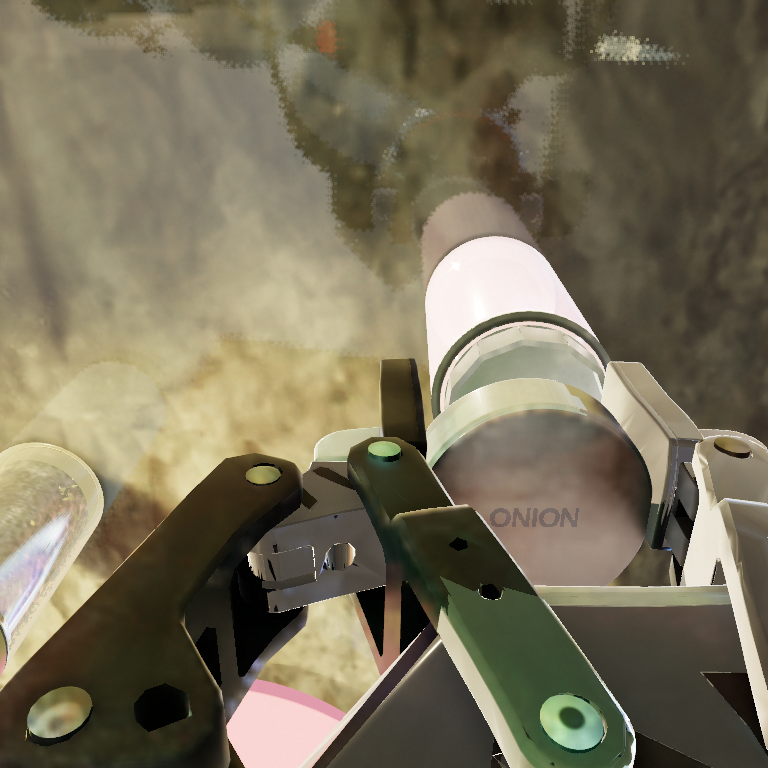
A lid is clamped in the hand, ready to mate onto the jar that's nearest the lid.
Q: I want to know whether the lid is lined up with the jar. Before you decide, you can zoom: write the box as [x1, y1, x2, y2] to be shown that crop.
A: [290, 230, 740, 680]
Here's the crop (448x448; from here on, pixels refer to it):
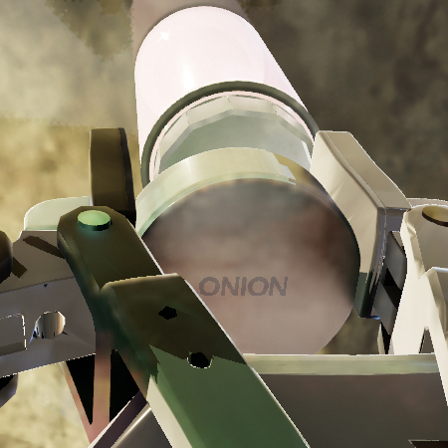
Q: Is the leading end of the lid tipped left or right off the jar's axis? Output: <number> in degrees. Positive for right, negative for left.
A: -3.7
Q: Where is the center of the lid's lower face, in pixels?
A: (228, 250)
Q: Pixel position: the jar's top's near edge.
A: (217, 112)
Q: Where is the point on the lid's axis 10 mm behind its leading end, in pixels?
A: (239, 277)
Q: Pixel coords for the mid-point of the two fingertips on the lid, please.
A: (211, 171)
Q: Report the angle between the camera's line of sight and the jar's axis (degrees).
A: 26.8°
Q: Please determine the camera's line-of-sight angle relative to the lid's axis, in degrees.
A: 31.2°
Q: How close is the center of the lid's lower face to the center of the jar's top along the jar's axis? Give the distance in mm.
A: 25.7 mm
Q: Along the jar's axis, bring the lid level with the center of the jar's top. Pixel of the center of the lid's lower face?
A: (213, 193)
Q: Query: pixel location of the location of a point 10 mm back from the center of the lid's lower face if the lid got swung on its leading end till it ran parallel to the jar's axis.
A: (235, 278)
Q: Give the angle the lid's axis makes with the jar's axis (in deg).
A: 3.7°
